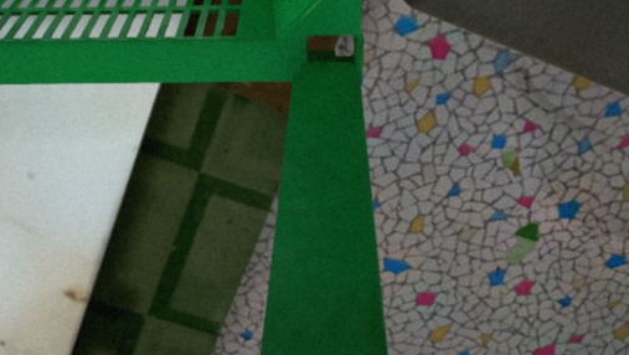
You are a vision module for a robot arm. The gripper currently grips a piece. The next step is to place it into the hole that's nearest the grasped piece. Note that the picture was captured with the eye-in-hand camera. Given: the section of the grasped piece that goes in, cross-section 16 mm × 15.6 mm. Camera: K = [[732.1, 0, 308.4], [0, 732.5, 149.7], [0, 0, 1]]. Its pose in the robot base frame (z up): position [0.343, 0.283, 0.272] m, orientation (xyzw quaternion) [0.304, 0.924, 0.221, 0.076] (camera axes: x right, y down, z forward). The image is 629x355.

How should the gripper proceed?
Shift the piece 2.1 mm right and 4.3 mm closer to the camera. Then push it straight in.

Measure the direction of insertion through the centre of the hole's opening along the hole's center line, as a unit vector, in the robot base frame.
[0.00, 0.00, -1.00]

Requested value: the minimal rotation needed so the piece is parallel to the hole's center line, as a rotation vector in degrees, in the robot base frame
[0, -1, 0]
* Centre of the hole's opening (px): [332, 60]
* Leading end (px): [327, 86]
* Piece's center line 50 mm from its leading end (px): [327, 165]
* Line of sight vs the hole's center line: 20°
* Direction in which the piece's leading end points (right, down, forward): [0.02, -0.46, 0.89]
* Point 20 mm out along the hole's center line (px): [334, 83]
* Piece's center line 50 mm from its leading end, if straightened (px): [331, 164]
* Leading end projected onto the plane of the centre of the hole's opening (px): [327, 73]
